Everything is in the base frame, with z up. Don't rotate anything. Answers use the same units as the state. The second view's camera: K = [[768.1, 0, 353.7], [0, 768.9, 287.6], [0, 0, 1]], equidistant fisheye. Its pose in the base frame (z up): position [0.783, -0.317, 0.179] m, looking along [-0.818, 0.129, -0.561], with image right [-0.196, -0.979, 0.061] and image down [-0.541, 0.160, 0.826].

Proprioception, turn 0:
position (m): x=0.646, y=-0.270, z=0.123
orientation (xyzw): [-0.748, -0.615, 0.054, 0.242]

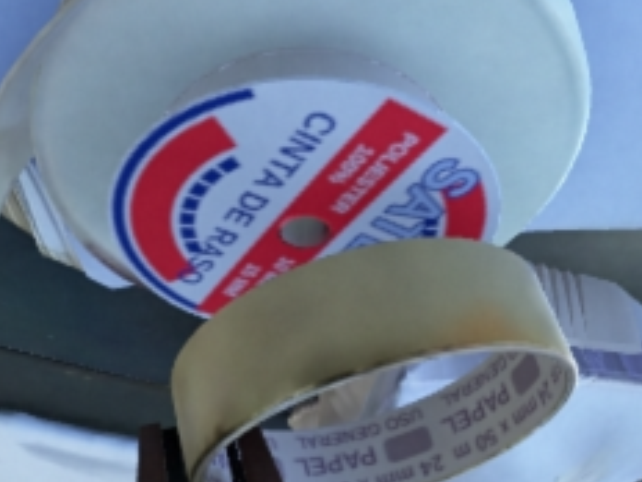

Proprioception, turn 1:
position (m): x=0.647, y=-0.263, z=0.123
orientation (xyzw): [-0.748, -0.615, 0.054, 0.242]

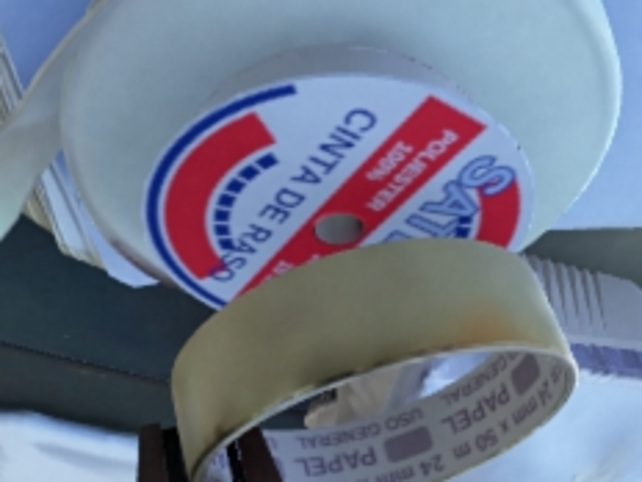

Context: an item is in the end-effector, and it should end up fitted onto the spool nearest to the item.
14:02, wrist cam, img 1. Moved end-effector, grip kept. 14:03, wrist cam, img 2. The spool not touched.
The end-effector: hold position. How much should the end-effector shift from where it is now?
x=0.000, y=0.000, z=0.000
